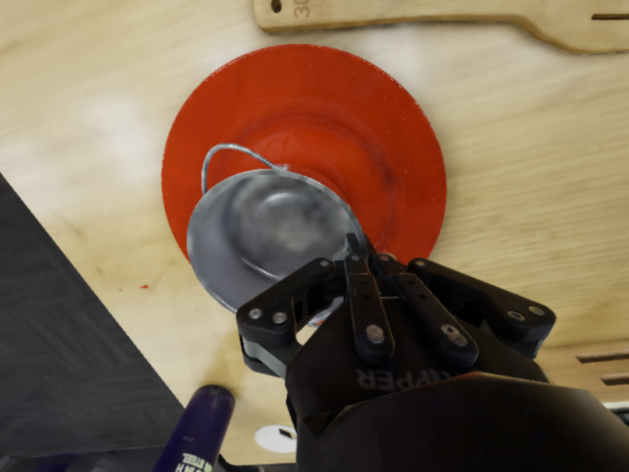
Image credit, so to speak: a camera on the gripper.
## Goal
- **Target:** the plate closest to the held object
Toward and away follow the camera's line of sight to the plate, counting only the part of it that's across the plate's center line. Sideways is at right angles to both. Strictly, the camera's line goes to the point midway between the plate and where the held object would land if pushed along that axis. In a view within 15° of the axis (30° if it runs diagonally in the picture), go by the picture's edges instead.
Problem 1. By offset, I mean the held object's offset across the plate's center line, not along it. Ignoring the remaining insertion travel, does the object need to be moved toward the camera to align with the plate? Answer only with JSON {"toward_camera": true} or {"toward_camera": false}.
{"toward_camera": true}

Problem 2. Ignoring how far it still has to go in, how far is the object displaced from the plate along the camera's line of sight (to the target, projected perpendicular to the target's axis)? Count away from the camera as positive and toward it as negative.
+9 mm

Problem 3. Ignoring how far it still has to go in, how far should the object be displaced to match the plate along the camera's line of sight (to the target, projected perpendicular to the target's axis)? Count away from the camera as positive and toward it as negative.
-9 mm

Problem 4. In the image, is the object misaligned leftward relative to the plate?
Yes
